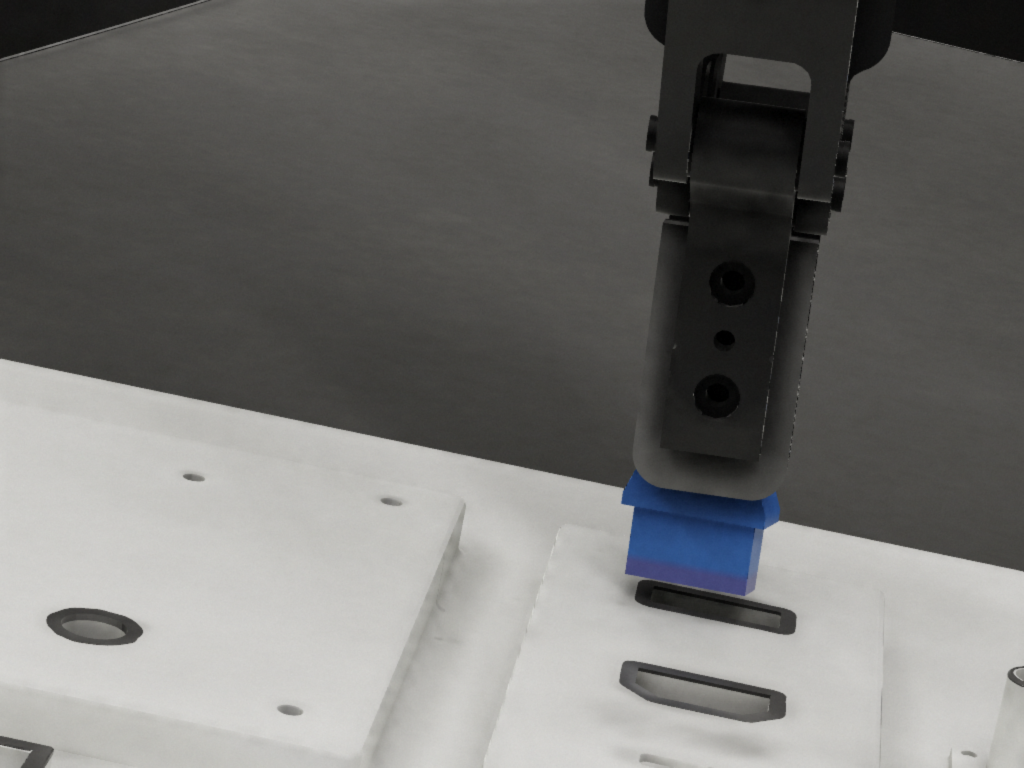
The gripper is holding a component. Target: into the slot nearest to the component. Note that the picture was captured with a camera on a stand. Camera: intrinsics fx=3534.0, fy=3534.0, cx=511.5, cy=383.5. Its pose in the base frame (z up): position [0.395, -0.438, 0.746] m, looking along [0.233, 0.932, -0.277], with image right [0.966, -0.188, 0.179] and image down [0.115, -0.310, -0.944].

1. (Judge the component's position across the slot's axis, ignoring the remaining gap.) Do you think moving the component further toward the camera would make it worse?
Yes
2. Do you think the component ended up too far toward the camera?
Yes
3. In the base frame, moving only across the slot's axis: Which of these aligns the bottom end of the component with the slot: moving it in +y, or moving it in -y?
+y
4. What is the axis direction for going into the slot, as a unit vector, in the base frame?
[0.00, 0.00, -1.00]
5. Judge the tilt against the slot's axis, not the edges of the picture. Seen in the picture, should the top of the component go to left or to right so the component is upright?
right
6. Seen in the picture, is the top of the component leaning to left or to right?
left
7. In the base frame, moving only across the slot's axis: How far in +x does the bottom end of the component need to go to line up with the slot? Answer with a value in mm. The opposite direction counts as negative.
5.1
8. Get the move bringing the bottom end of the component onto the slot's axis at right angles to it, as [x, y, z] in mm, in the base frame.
[5.1, 1.3, 0.0]
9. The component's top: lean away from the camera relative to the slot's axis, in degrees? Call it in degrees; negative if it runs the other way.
8
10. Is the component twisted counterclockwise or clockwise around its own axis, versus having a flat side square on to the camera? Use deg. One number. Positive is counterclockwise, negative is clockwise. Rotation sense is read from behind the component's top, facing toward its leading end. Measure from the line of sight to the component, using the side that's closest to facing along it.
-12
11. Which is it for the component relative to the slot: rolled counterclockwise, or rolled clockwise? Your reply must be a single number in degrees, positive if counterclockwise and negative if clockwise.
-11
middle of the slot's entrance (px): [716, 606]
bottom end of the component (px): [689, 581]
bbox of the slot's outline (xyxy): [649, 585, 782, 628]
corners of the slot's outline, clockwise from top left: [653, 585], [782, 612], [780, 628], [649, 601]
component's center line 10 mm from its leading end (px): [699, 514]
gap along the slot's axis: 3.9 mm
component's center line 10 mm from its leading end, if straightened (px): [703, 517]
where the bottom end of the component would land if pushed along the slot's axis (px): [684, 606]
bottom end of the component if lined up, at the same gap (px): [721, 582]
